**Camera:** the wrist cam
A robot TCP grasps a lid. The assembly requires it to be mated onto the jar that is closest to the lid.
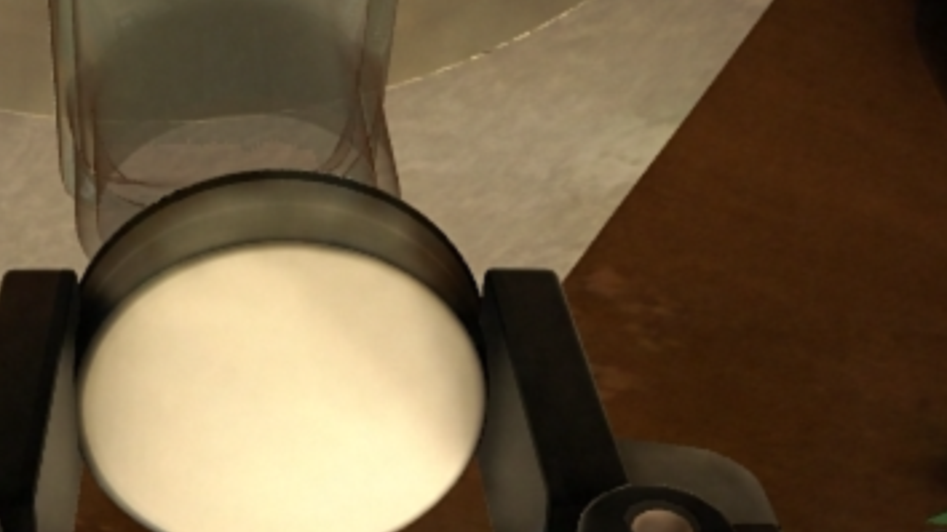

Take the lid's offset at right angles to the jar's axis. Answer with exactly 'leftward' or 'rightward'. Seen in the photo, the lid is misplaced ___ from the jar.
rightward
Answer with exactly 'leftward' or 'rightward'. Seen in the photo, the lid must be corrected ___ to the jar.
leftward
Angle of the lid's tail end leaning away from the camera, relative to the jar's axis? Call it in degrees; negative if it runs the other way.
-15
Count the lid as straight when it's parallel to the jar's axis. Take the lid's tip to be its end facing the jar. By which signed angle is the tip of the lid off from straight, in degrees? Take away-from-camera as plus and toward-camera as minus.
+15°
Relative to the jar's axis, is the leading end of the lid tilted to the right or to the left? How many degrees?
2 degrees right
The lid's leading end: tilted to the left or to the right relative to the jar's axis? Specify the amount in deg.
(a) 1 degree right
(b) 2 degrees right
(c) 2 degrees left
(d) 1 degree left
b
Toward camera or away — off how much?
2.1 mm toward the camera.
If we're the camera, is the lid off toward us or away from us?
toward us
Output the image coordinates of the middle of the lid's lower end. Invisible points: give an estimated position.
(275,344)
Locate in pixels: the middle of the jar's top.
(238,215)
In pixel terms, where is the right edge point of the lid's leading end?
(485,326)
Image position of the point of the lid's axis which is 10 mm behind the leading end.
(278,405)
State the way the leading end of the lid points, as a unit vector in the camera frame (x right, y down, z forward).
[0.00, -0.55, 0.84]
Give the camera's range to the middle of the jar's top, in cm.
18.3 cm
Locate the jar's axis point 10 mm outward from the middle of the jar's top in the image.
(246,282)
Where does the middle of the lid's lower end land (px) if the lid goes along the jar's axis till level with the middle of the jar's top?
(257,201)
